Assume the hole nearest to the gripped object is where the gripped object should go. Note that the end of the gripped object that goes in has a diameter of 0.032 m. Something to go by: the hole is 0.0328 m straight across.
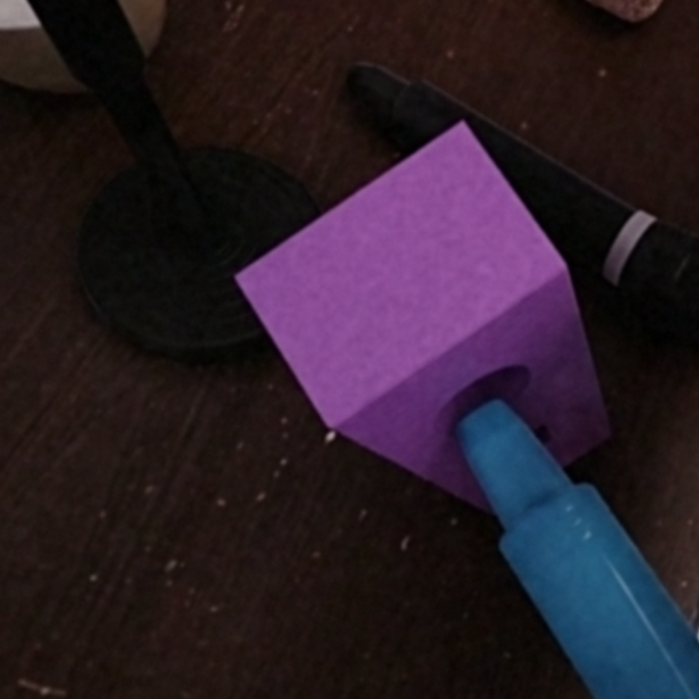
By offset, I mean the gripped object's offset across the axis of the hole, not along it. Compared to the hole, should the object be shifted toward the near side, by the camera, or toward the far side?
Toward the near side, 6 mm.

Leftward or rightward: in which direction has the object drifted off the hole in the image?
Leftward
